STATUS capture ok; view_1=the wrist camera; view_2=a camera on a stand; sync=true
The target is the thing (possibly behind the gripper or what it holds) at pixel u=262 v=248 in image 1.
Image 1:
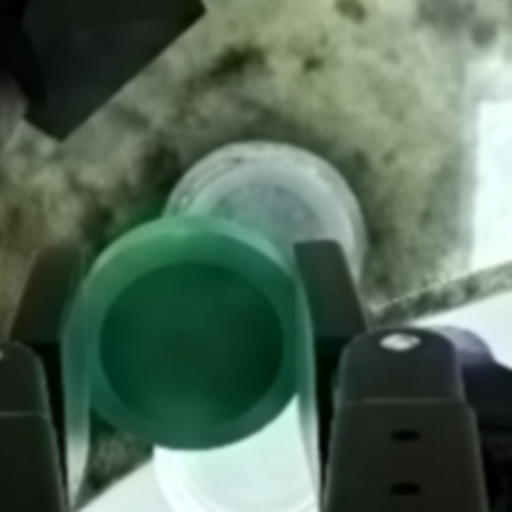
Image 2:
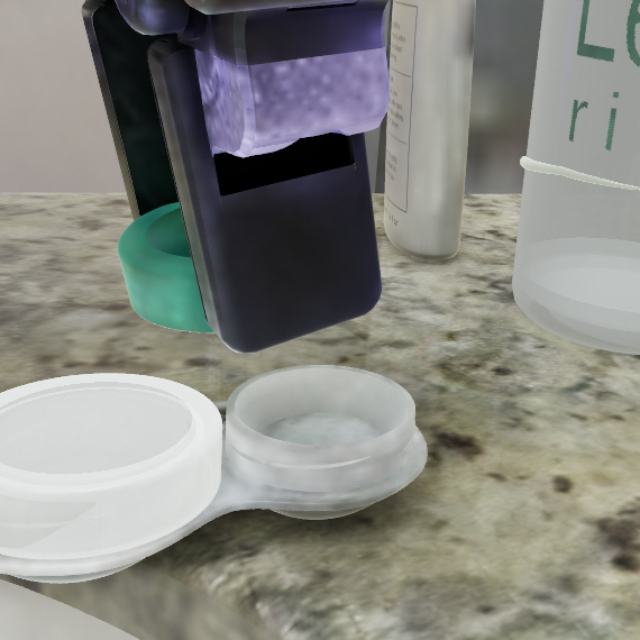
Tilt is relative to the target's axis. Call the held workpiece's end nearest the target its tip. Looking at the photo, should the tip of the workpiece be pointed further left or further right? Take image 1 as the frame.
It should be pointed further right.

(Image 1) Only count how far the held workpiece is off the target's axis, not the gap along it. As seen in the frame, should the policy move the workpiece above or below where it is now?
Above

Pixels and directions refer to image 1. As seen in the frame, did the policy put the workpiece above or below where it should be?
Below

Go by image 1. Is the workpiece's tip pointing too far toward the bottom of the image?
No

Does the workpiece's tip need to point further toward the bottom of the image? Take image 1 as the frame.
Yes

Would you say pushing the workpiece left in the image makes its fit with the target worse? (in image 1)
Yes

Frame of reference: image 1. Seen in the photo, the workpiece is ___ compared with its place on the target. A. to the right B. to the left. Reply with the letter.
B

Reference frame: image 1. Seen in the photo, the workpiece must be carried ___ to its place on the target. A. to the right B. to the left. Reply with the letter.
A
